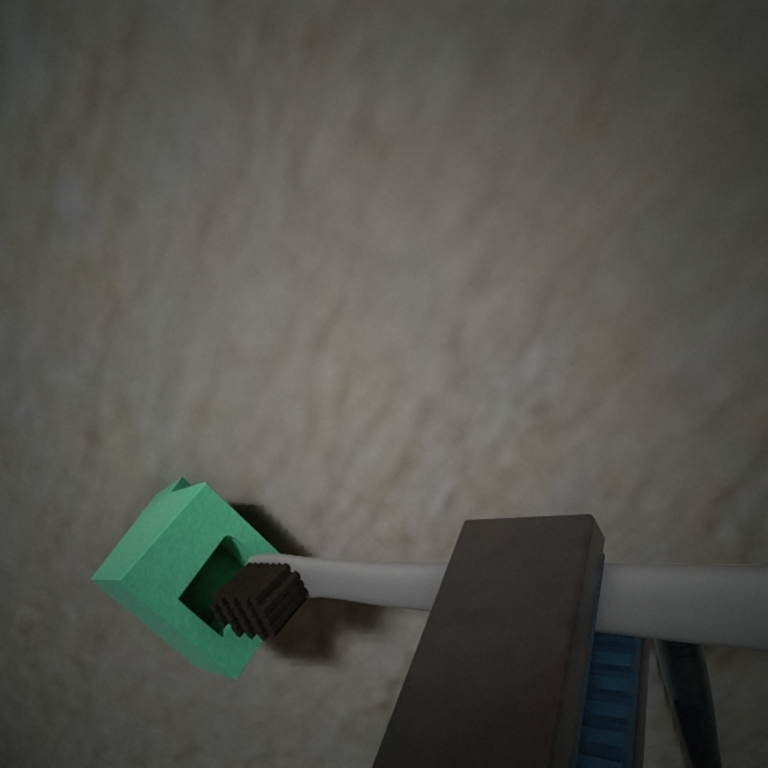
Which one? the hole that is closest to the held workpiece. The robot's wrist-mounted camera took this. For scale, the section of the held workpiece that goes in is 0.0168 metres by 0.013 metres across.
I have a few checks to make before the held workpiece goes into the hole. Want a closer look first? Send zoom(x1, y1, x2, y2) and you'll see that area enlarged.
zoom(90, 380, 460, 750)
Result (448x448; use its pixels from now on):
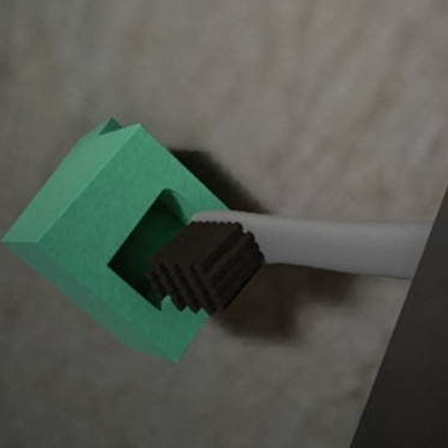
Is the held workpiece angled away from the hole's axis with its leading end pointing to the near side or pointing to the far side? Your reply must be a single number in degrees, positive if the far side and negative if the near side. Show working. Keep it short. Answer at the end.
Leading end at (175, 257)
50 mm back along its center line: (366, 269)
If it were straight, that would be at (311, 264)
The difference has a component of 59.5 px to the far side
At about 5.02 px/mm, that's 59.5 / 5.02 = 11.9 mm
Its rear end leans asin(11.9 / 50) = 14° that way, so its leading end points to the near side
Final answer: -14
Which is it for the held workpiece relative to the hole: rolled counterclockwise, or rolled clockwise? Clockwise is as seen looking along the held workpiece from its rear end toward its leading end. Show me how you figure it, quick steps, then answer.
Across its leading end, its midline runs from (166, 242) to (183, 272)
Matched to the hole, that would run from (163, 245) to (186, 269)
So it's rolled about 14° clockwise
Final answer: clockwise
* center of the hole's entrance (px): (165, 246)
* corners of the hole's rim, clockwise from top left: (168, 182), (221, 231), (162, 314), (103, 263)
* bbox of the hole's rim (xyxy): [103, 182, 221, 314]
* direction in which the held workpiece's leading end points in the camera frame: [-0.78, 0.17, 0.60]
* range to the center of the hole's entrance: 17.2 cm
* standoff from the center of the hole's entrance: 10.4 mm
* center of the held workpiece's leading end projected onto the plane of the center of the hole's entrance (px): (155, 256)
